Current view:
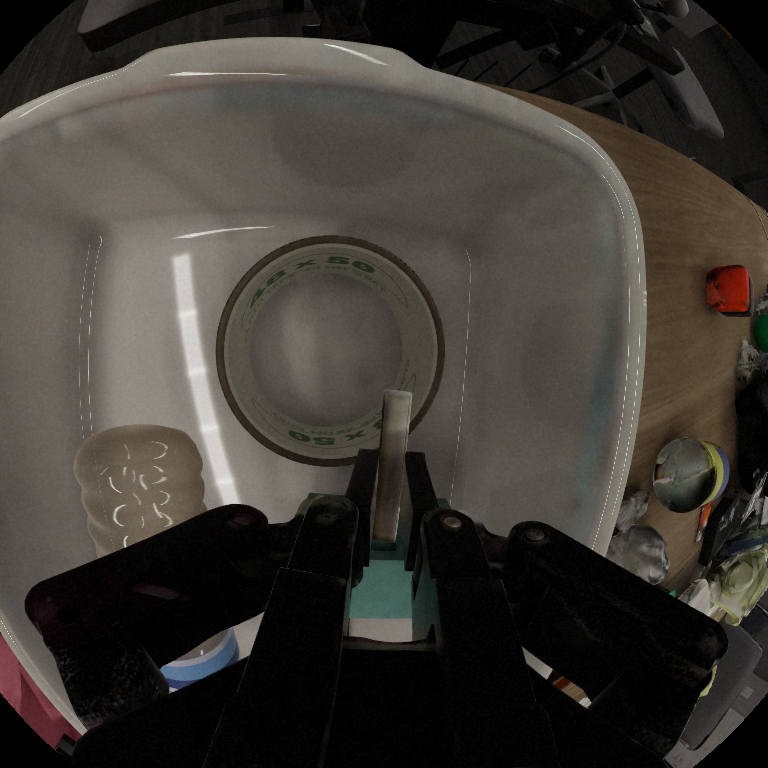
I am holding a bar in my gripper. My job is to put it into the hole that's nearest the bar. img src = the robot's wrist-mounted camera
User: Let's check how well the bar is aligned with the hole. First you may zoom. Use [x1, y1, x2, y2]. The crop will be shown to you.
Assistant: [330, 490, 440, 600]
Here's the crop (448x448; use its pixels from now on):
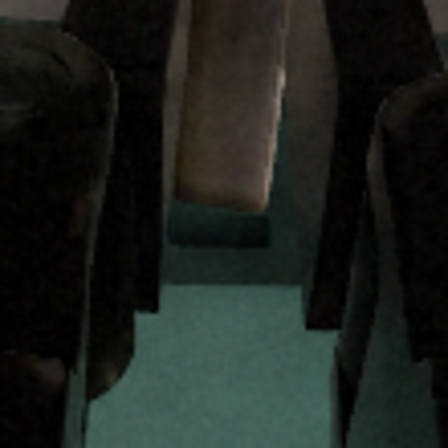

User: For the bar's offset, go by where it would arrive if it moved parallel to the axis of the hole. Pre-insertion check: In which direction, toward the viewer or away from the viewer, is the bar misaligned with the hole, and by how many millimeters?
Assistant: Toward the viewer, 1.6 mm

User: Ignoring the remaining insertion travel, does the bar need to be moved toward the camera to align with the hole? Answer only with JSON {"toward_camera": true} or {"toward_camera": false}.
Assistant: {"toward_camera": false}

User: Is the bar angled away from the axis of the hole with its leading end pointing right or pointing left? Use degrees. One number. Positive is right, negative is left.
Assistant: -0.6

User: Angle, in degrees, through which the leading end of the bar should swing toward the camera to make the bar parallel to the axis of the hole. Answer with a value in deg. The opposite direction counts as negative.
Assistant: +9.7

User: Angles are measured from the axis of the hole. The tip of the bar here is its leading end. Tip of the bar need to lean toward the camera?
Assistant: Yes

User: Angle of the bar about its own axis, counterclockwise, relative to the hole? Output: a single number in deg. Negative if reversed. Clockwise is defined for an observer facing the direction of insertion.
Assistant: -10.9
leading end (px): (221, 192)
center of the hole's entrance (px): (220, 230)
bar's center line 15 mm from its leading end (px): (233, 70)
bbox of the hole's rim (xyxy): [166, 212, 275, 248]
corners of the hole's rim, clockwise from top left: (166, 212), (269, 214), (275, 248), (168, 246)
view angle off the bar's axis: 48.9 deg
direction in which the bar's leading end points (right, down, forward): [-0.07, 0.96, 0.26]
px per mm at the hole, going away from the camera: 5.4
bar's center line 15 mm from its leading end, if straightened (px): (233, 56)
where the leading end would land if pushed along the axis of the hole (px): (217, 239)
